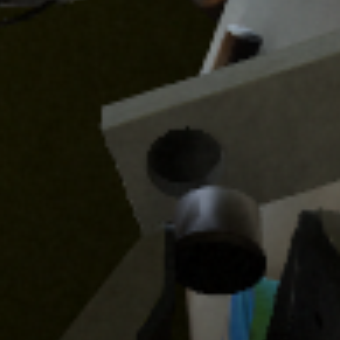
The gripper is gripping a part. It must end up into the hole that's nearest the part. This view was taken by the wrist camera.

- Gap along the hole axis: 27.6 mm

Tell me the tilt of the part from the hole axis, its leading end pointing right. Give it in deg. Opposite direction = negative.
+10.3
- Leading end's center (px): (217, 214)
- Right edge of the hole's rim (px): (225, 156)

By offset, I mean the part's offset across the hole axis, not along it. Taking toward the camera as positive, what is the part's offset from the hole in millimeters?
4.0 mm

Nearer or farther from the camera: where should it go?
farther
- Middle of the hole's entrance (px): (185, 163)

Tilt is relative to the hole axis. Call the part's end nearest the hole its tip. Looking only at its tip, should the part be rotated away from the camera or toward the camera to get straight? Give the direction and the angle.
Away from the camera, 21.1°
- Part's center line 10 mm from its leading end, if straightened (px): (224, 246)
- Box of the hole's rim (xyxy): [146, 128, 225, 198]
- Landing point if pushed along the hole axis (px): (203, 142)
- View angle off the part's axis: 53.0°
